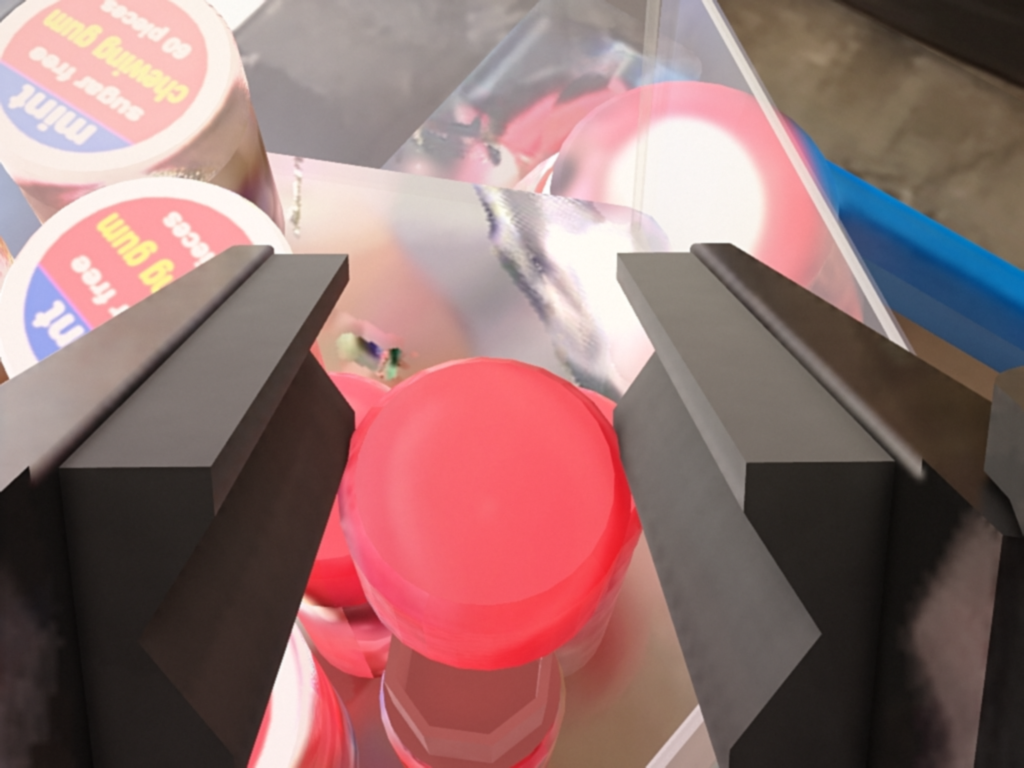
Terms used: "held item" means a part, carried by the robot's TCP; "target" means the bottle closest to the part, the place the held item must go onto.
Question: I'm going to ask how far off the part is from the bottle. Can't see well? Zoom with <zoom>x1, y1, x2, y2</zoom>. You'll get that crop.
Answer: <zoom>230, 298, 700, 768</zoom>
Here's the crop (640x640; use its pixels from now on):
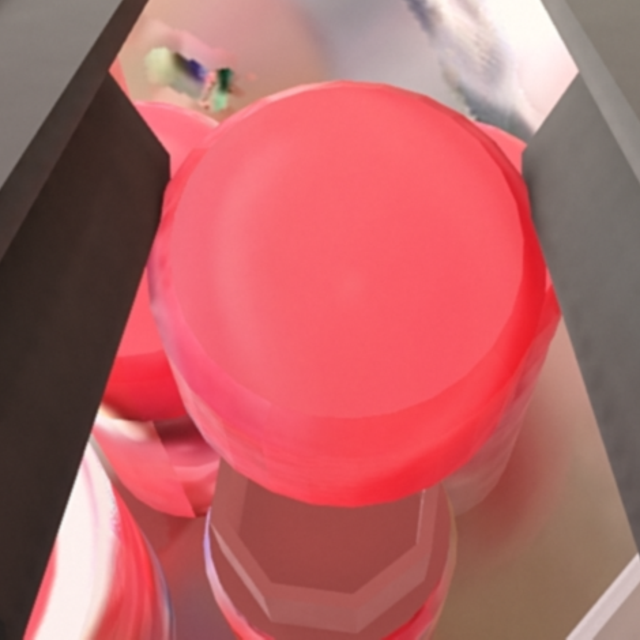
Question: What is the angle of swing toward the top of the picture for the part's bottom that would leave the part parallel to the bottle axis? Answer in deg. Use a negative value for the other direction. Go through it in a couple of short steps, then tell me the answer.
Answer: Bottom at (347, 329)
20 mm back along its center line: (347, 241)
If it were straight, that would be at (346, 242)
The difference has a component of 0.7 px toward the top of the picture
At about 13.35 px/mm, that's 0.7 / 13.35 = 0.1 mm
Its rear end leans asin(0.1 / 20) = 0° that way
Answer: 0
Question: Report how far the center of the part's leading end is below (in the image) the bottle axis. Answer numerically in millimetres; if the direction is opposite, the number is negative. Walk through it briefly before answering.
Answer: Bottom at (347, 329), bottle at (326, 489)
Gap along the axis ≈ 34.1 mm
Pushed straight on, it lands at (349, 432)
Its miss has a component of 57.3 px toward the top of the picture
Scale that way ≈ 9.95 px/mm
Offset = 57.3 / 9.95 = 5.8 mm
Answer: -5.8
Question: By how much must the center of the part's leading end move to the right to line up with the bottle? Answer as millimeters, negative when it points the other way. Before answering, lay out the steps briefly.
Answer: Bottom at (347, 329), bottle at (326, 489)
Gap along the axis ≈ 34.1 mm
Pushed straight on, it lands at (349, 432)
Its miss has a component of 22.0 px to the right
Scale that way ≈ 9.99 px/mm
Offset = 22.0 / 9.99 = 2.2 mm
Answer: -2.2
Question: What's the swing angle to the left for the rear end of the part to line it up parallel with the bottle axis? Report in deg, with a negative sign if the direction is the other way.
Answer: 0
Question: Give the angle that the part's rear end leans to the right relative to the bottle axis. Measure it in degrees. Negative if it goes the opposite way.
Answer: 0
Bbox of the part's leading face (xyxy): [171, 168, 523, 506]
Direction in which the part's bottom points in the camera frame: [-0.02, 0.43, 0.90]
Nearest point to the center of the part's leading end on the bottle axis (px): (319, 398)
